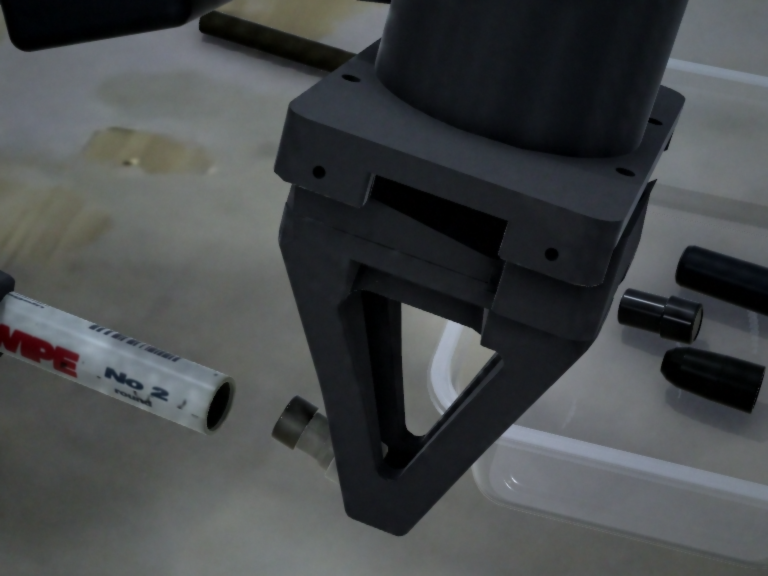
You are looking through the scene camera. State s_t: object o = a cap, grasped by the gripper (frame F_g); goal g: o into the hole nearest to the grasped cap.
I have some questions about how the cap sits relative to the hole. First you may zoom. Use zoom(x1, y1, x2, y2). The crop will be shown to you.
zoom(170, 310, 350, 490)
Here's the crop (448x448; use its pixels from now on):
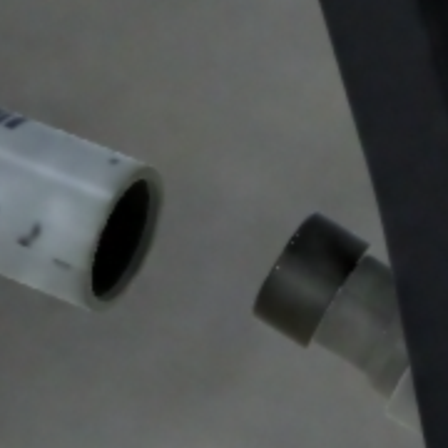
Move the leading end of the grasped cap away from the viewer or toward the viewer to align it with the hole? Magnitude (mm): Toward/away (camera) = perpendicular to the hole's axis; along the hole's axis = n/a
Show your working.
Leading end at x=282, y=262, hole at x=125, y=240
Gap along the axis ≈ 14.3 mm
Pushed straight in, it lands at x=147, y=209
Its miss has a component of 9.0 px away from the viewer
Scale that way ≈ 3.95 px/mm
Offset = 9.0 / 3.95 = 2.3 mm
So: Toward, 2.3 mm
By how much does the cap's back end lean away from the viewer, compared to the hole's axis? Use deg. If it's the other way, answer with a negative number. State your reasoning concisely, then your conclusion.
If it were straight, the cap would be seen about 71° from end-on
It's seen about 84° from end-on
Its back end leans 84 - 71 = 13° away from the viewer, so its leading end points toward the viewer
So: 13
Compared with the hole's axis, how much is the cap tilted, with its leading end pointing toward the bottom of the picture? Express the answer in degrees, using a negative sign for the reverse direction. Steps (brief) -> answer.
Leading end at x=282, y=262
10 mm back along its center line: x=374, y=318
If it were straight, that would be at x=378, y=299
The difference has a component of 18.9 px toward the bottom of the picture
At about 10.96 px/mm, that's 18.9 / 10.96 = 1.7 mm
Its back end leans asin(1.7 / 10) = 10° that way, so its leading end points toward the top of the picture
So: -10
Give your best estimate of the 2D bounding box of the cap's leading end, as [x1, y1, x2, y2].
[248, 208, 315, 315]
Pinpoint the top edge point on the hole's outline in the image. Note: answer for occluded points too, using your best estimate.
x=150, y=178
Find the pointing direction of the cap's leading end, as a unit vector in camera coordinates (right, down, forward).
[-0.85, -0.51, 0.09]
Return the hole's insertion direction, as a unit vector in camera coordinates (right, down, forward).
[-0.90, -0.32, 0.31]
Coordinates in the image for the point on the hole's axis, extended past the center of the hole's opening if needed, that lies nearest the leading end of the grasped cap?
x=260, y=293
